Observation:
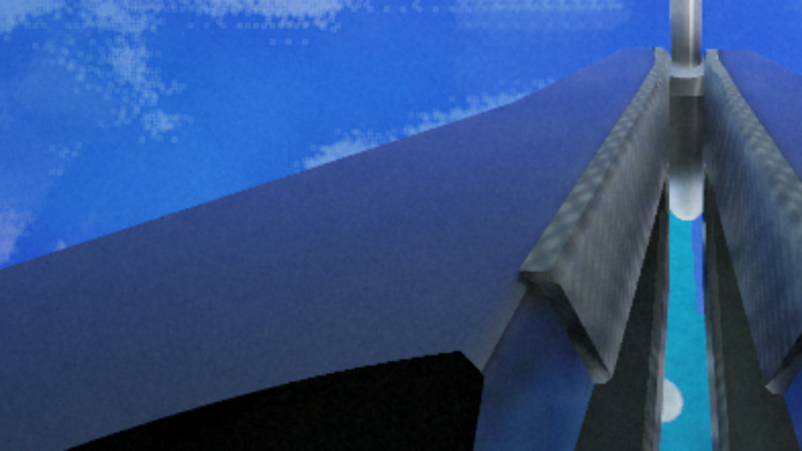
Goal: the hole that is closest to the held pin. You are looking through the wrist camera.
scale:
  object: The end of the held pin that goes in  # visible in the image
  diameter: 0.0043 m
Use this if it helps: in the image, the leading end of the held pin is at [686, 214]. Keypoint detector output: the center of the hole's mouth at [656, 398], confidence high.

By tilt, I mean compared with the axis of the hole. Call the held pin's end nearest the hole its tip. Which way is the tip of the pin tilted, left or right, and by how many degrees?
Right, 9 degrees
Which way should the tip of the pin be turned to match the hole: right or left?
Left
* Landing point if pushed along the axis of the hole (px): [649, 418]
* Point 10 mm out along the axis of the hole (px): [665, 350]
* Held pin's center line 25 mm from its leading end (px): [685, 16]
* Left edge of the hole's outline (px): [631, 392]
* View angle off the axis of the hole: 39°
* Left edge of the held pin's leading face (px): [668, 213]
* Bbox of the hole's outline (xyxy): [631, 377, 681, 421]
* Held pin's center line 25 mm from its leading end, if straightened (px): [722, 20]
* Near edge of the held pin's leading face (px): [684, 225]
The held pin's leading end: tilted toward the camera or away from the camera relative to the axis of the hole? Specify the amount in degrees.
0°
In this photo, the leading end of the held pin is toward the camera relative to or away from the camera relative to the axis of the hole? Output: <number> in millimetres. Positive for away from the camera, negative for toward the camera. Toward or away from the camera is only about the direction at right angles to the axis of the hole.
-3.5
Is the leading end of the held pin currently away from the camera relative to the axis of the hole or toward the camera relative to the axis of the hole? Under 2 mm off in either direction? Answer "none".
Toward
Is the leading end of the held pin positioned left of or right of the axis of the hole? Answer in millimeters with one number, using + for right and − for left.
-0.5
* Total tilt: 9°
